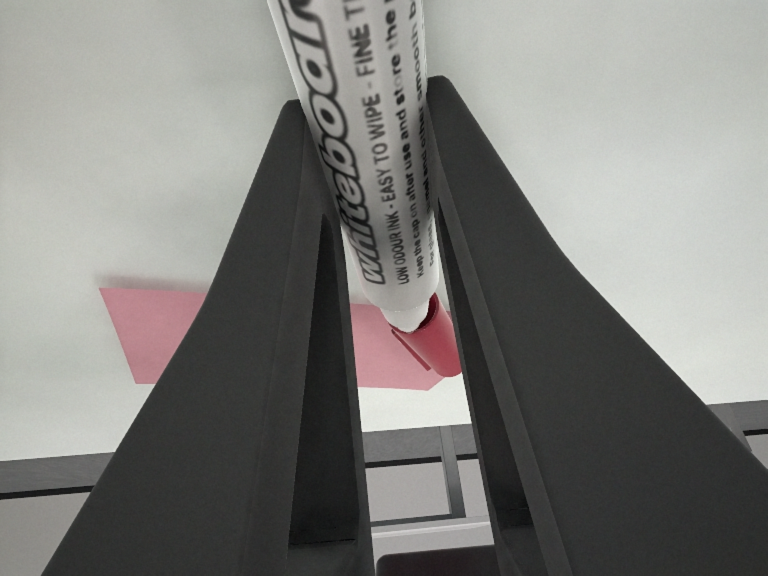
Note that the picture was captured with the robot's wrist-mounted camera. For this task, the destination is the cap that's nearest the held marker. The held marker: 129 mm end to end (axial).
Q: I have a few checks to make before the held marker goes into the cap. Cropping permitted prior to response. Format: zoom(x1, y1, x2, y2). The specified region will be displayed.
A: zoom(300, 200, 500, 400)
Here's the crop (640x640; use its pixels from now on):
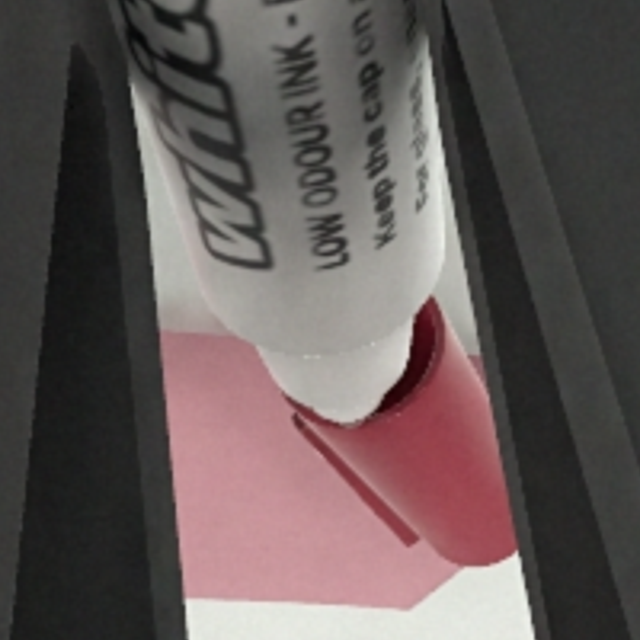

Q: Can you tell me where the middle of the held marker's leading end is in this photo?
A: x=352, y=423

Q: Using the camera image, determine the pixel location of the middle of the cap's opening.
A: x=356, y=343

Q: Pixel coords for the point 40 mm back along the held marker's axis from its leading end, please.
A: x=292, y=105

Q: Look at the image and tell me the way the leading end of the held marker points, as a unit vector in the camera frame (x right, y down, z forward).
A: [0.13, 0.53, 0.83]

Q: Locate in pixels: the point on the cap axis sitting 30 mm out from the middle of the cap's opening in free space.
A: x=222, y=163

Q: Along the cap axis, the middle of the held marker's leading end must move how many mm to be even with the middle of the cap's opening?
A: 4.5 mm

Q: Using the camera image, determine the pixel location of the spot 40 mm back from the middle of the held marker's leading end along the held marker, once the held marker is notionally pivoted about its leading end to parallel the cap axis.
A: x=136, y=166

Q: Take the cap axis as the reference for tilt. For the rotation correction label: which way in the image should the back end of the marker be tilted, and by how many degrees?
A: Left, 13°

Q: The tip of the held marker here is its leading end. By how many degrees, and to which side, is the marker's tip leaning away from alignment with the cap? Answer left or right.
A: 13 degrees, left

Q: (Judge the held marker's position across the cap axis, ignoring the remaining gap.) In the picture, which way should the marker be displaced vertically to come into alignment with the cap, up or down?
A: Up

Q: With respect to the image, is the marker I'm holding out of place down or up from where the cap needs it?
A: down

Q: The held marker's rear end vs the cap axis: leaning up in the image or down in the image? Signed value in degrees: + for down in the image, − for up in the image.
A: -4

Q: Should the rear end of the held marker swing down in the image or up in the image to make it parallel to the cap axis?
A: Down

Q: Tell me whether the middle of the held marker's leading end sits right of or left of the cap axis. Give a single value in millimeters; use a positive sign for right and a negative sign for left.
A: 0.8

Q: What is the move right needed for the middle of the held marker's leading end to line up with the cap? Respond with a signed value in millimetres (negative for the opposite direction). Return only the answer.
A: -0.8
